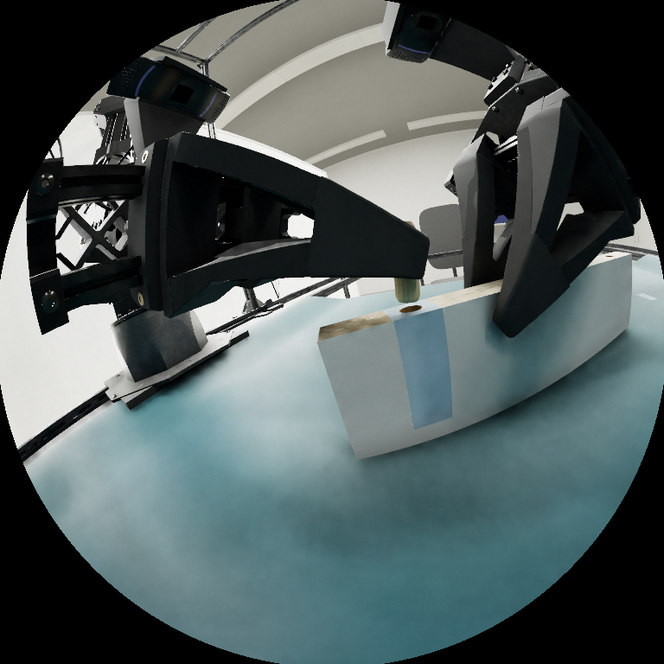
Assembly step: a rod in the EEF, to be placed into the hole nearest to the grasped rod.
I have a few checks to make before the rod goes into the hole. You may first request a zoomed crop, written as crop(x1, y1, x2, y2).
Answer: crop(370, 250, 470, 350)
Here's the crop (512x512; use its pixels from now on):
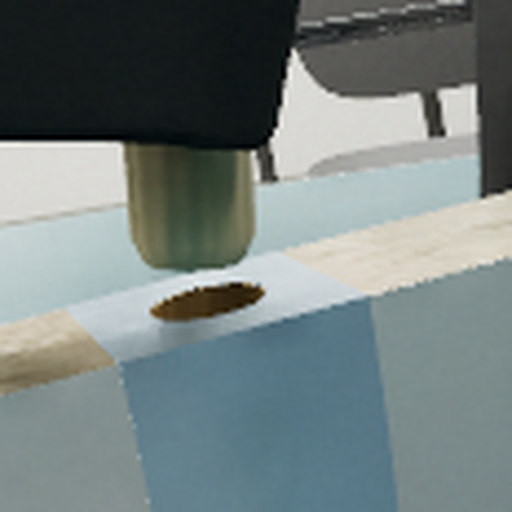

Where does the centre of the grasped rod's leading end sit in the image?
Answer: [193, 259]

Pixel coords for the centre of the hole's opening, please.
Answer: [207, 301]

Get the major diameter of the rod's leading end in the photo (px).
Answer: 125 px

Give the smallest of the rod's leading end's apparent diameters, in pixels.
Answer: 30 px

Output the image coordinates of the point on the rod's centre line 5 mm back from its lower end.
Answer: [189, 181]

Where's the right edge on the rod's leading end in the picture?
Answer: [256, 257]

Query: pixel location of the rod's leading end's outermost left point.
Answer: [131, 262]

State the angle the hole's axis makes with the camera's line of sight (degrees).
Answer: 75°

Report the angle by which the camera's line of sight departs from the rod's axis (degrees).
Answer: 77°

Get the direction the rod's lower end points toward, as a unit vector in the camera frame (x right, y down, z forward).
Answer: [0.13, 0.93, 0.34]

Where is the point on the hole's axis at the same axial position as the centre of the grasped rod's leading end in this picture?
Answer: [197, 246]

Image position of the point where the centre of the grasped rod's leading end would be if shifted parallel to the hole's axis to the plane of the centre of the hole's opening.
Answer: [204, 318]

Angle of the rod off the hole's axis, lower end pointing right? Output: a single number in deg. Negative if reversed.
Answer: -8

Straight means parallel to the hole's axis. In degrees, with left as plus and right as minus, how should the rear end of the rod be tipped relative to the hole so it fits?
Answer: +8°

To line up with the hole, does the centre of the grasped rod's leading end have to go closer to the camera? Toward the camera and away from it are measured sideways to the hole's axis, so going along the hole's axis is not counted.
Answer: No

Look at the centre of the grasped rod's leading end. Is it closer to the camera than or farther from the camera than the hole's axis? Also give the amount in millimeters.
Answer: Closer, 3.8 mm
